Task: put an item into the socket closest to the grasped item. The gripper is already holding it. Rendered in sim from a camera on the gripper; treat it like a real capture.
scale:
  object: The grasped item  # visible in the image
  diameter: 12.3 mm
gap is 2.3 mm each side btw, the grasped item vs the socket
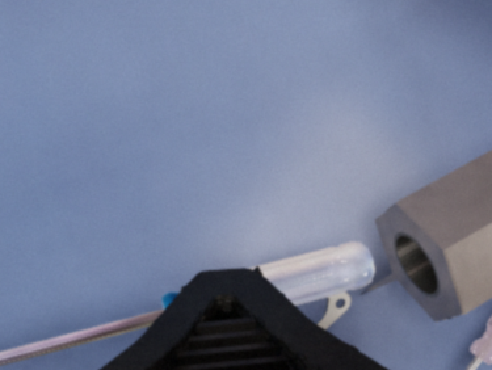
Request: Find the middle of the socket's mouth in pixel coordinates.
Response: [416, 265]

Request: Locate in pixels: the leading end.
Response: [370, 260]

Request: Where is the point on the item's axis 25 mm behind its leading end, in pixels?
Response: [281, 284]

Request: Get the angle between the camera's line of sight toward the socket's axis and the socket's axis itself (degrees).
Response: 67.1

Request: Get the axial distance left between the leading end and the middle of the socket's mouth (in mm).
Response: 8.9

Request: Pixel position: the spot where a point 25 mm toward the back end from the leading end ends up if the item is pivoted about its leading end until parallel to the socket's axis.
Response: [290, 306]

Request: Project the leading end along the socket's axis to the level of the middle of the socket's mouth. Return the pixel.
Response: [397, 245]

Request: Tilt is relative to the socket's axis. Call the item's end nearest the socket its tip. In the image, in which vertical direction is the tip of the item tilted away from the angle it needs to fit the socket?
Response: Down

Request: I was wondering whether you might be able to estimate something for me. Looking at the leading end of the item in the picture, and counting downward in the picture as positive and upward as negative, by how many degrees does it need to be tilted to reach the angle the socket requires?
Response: -13.7°

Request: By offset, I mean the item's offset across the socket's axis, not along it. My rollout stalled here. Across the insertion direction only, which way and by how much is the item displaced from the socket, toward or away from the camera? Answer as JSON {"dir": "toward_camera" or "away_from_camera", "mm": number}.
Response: {"dir": "away_from_camera", "mm": 3.8}
